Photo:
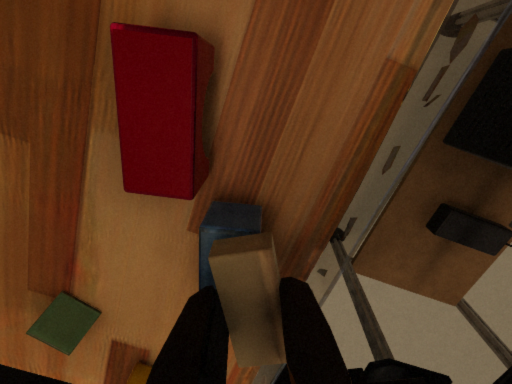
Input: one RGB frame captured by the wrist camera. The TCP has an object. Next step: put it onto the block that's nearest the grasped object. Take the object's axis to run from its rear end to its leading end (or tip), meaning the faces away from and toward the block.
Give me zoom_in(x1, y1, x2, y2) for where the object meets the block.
zoom_in(140, 154, 370, 384)
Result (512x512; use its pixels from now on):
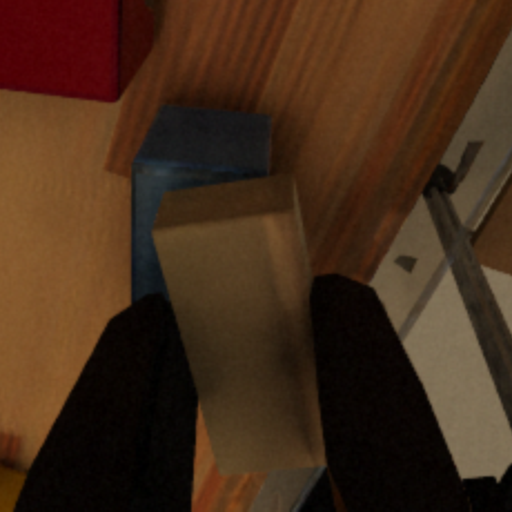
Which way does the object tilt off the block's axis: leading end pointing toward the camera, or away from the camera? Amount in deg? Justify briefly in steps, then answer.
Leading end at (256, 307)
10 mm back along its center line: (254, 343)
If it were straight, that would be at (253, 345)
The difference has a component of 2.4 px toward the camera
At about 3.94 px/mm, that's 2.4 / 3.94 = 0.6 mm
Its rear end leans asin(0.6 / 10) = 3° that way, so its leading end points away from the camera
=> 3° away
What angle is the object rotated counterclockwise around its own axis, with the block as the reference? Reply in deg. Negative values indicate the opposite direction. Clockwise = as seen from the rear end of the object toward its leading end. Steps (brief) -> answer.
Across its leading end, its midline runs from (197, 315) to (316, 300)
Matched to the block, that would run from (195, 301) to (317, 313)
So it's rolled about 16° counterclockwise
=> 16
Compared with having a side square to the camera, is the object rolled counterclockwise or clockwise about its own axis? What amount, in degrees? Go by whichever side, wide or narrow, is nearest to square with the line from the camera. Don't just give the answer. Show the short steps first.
Across its leading end, its midline runs from (197, 315) to (316, 300)
Square to the camera, that would run from (195, 303) to (317, 312)
So it's rolled about 14° counterclockwise
=> 14° counterclockwise
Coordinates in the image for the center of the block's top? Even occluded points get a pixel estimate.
(192, 290)
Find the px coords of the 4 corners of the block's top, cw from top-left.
(128, 163), (270, 177), (246, 397), (128, 384)
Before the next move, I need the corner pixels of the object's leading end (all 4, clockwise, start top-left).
(163, 190), (293, 171), (337, 410), (225, 422)
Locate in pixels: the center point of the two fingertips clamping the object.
(251, 324)
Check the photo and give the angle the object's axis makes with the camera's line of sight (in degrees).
40
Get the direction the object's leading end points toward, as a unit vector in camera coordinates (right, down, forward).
[0.04, -0.32, 0.95]
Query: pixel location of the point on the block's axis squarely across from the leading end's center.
(190, 302)
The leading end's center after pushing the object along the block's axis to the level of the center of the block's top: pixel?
(257, 295)
